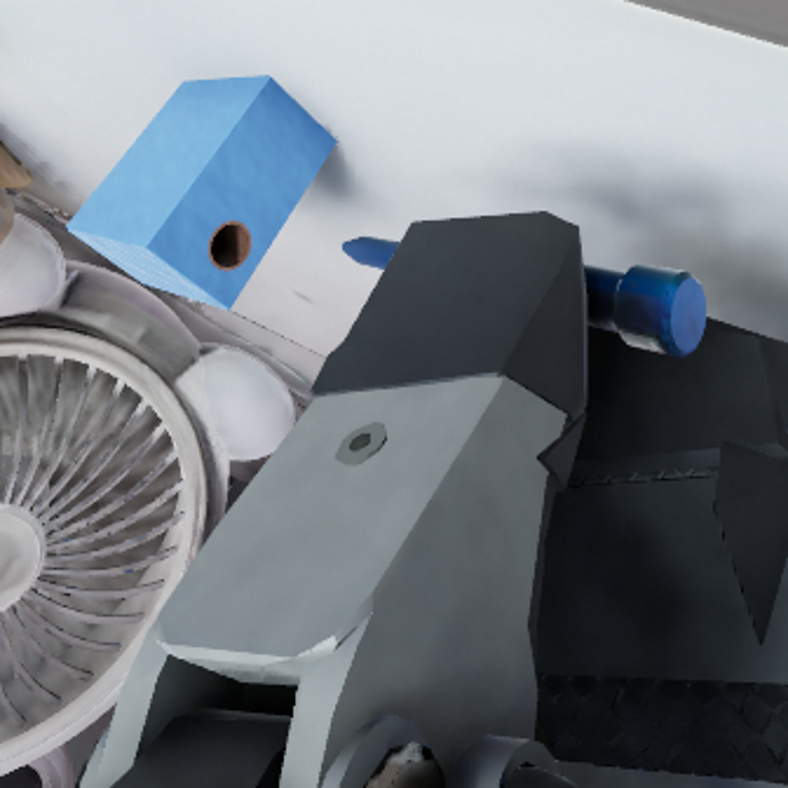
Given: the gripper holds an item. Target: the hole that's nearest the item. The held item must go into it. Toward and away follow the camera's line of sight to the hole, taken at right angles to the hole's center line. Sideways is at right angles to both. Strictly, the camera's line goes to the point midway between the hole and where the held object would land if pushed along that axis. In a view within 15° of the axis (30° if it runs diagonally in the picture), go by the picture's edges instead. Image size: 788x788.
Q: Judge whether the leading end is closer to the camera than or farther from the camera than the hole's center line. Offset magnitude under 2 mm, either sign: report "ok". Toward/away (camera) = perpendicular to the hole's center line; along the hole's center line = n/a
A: ok

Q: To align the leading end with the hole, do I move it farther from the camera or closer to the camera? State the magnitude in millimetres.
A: Closer, 1.5 mm
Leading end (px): x=345, y=246
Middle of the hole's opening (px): x=230, y=245
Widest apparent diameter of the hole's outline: 45 px
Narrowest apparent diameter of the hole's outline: 36 px
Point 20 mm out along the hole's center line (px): x=297, y=259
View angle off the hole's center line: 31 degrees
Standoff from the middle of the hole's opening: 28.9 mm
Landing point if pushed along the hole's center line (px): x=242, y=228
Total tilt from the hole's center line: 1 degree
